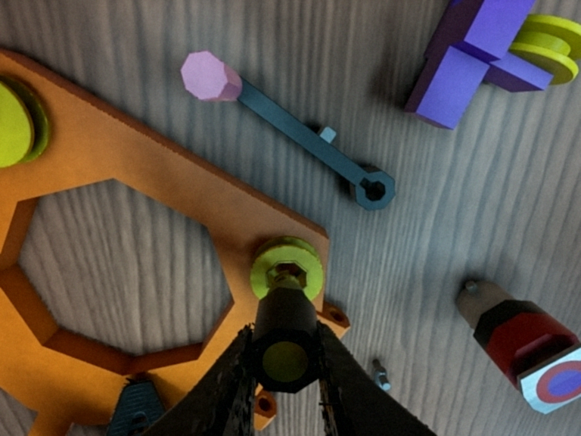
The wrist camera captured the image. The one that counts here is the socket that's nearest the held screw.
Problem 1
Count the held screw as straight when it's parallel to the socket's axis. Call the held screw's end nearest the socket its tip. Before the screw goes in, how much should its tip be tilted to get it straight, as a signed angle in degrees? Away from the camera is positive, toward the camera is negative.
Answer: -9°
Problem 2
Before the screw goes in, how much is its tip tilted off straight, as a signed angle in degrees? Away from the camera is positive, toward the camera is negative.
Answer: +9°
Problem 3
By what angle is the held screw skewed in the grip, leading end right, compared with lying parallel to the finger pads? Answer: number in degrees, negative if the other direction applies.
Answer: 0
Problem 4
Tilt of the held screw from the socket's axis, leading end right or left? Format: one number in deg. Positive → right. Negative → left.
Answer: 1
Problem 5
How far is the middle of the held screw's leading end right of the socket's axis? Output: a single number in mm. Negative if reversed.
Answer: -1
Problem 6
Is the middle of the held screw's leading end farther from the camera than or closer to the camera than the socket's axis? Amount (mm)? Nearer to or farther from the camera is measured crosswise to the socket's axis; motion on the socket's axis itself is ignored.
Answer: 0 mm
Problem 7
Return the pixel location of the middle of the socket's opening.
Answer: (286, 279)
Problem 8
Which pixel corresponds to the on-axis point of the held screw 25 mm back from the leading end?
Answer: (285, 310)
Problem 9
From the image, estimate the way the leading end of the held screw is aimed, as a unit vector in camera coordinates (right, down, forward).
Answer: [-0.01, -0.21, 0.98]
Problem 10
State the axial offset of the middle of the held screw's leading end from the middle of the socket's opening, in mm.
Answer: 2
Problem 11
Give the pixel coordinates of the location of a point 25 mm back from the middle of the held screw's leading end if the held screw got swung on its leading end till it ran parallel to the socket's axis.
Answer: (288, 319)
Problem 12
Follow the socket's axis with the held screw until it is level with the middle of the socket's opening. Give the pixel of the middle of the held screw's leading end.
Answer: (285, 280)
